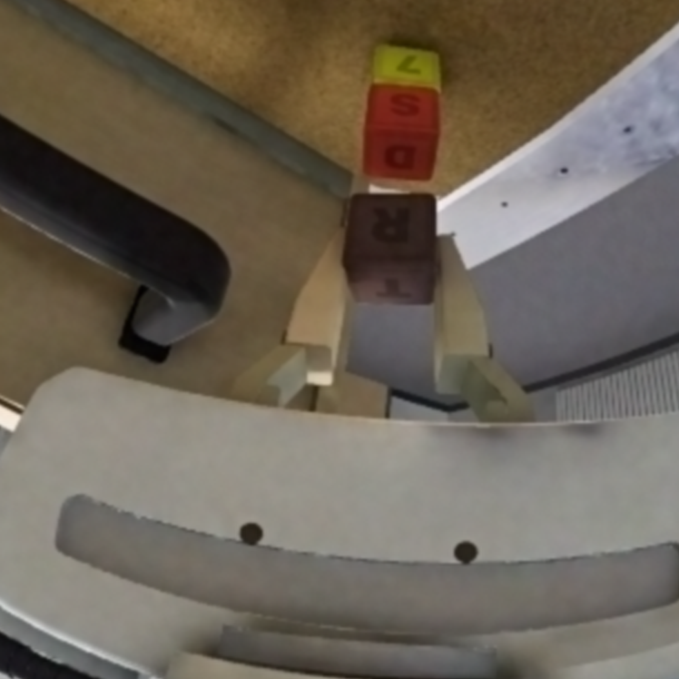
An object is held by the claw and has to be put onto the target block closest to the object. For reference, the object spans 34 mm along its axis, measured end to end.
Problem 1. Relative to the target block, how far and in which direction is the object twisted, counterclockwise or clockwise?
It's twisted 7° counterclockwise.
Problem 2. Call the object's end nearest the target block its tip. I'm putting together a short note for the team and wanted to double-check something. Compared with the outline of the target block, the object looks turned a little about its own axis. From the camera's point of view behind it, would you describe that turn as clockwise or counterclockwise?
Counterclockwise
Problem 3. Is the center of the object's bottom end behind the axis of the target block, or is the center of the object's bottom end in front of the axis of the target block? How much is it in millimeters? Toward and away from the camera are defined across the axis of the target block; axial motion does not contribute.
Behind, 0.2 mm
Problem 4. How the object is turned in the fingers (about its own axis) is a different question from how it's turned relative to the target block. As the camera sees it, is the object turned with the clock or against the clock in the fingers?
against
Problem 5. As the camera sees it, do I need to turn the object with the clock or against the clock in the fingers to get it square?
with
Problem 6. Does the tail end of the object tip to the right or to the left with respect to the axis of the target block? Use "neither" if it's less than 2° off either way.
neither
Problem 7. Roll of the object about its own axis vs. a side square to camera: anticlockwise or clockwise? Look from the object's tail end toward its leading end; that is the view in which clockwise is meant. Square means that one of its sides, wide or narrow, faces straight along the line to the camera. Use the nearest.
Anticlockwise
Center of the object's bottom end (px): (395, 214)
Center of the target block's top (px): (399, 157)
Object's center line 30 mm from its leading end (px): (391, 278)
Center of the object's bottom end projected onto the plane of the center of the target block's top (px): (399, 158)
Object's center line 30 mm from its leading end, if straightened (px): (390, 277)
